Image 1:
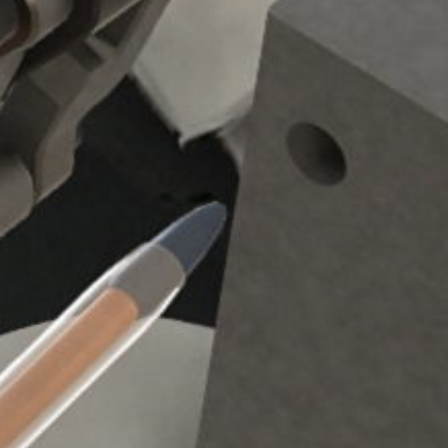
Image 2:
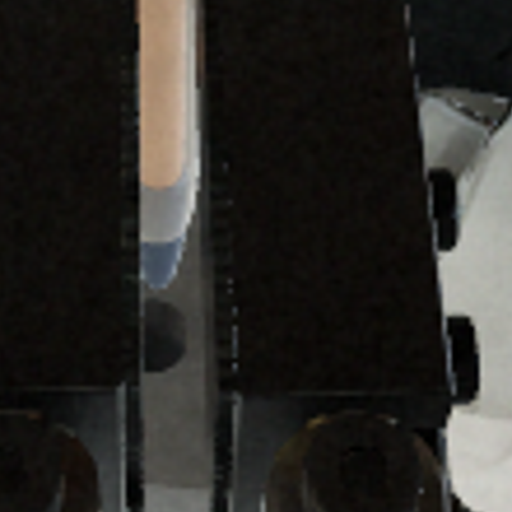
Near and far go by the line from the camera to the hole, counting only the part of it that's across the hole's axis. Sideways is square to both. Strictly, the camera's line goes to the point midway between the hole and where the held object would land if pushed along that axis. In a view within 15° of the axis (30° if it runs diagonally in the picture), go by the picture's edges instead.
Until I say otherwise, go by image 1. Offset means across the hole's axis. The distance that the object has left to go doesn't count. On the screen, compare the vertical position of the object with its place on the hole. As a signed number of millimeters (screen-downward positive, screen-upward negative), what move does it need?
+2 mm
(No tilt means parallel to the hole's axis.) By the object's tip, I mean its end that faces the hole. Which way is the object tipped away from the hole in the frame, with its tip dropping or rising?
rising
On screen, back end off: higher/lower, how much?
Lower, 3°
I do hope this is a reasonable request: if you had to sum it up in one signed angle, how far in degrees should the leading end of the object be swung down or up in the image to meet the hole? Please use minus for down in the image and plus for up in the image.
-3°
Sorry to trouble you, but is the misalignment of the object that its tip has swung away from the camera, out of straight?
No
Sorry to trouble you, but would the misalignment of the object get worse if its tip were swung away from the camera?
No
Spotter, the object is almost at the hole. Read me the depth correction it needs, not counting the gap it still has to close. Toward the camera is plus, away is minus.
-3 mm
